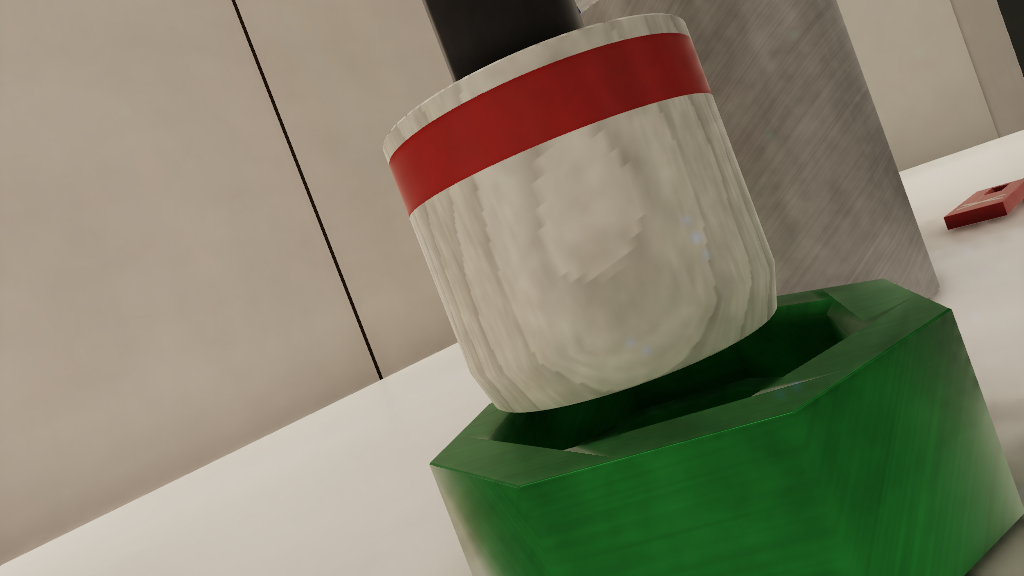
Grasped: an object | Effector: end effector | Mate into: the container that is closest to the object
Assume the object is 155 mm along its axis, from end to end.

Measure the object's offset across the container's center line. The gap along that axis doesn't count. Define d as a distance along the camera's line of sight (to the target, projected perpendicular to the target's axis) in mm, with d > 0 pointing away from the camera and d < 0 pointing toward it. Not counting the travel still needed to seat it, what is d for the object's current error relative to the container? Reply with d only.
2.0

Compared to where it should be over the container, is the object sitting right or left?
left

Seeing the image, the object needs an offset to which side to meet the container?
The right
